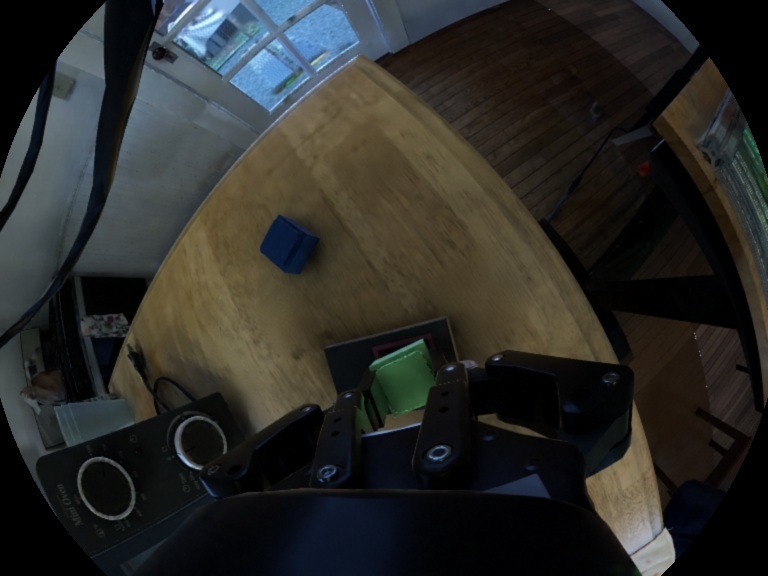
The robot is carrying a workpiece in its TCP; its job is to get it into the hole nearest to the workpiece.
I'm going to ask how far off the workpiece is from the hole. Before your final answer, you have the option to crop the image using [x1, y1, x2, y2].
[350, 310, 470, 430]
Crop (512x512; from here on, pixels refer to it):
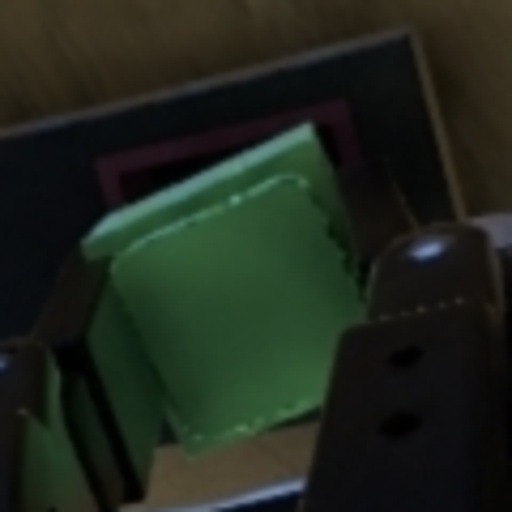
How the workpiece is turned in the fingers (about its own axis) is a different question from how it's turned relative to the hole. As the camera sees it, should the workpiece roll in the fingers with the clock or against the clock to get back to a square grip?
with the clock
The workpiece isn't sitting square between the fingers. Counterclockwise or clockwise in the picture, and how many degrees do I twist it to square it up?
Clockwise, 9°
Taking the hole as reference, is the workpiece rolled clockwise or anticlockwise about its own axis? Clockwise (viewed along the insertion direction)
anticlockwise
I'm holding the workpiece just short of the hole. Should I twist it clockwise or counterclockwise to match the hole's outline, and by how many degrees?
Clockwise, 11 degrees.
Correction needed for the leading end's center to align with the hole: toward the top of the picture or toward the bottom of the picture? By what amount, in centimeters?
up, 0.04 cm
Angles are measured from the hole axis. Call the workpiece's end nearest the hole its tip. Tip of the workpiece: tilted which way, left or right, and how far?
8° to the left
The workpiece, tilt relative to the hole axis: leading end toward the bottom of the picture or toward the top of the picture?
down
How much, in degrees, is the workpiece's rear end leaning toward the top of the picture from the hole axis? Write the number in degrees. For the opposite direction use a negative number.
5
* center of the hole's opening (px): (250, 255)
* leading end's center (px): (255, 270)
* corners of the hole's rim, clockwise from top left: (116, 173), (330, 122), (386, 334), (175, 375)
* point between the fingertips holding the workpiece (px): (249, 266)
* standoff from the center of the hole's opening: 0.58 cm
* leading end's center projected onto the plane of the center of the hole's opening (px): (263, 258)
